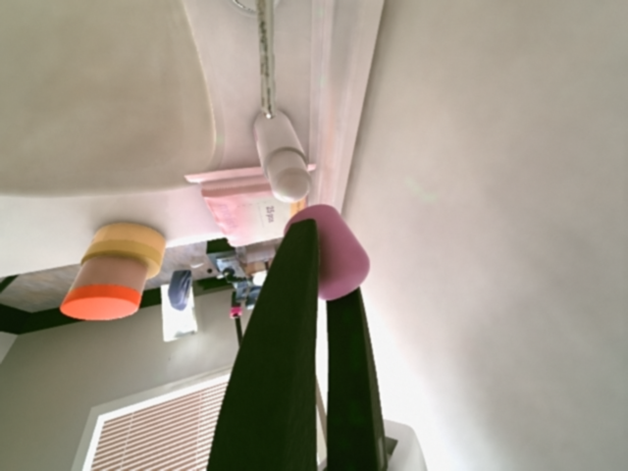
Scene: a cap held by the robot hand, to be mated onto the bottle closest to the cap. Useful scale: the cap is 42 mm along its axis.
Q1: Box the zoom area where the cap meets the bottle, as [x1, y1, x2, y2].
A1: [240, 150, 380, 290]
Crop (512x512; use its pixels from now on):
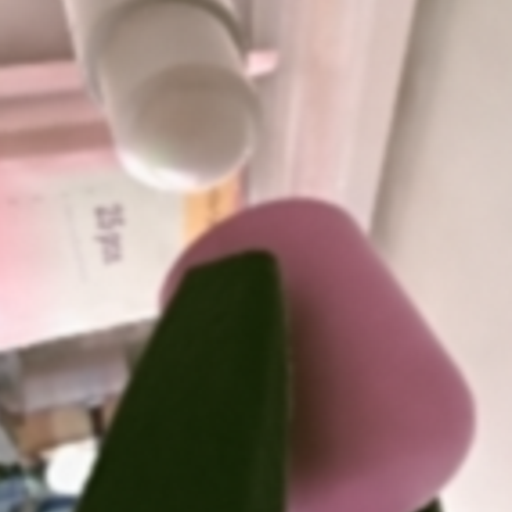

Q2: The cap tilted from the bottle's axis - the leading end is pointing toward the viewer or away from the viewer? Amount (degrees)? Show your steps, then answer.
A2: If it were straight, the cap would be seen about 51° from end-on
It's seen about 51° from end-on
Its tail end leans 51 - 51 = 0°
Final answer: 0°
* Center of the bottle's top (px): (202, 167)
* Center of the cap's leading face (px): (265, 285)
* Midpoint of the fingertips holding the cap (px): (312, 355)
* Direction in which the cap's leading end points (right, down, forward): [-0.37, -0.70, 0.61]
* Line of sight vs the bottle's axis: 40°
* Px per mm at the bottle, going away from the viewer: 4.1
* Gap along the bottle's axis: 31.5 mm
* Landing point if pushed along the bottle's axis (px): (221, 167)
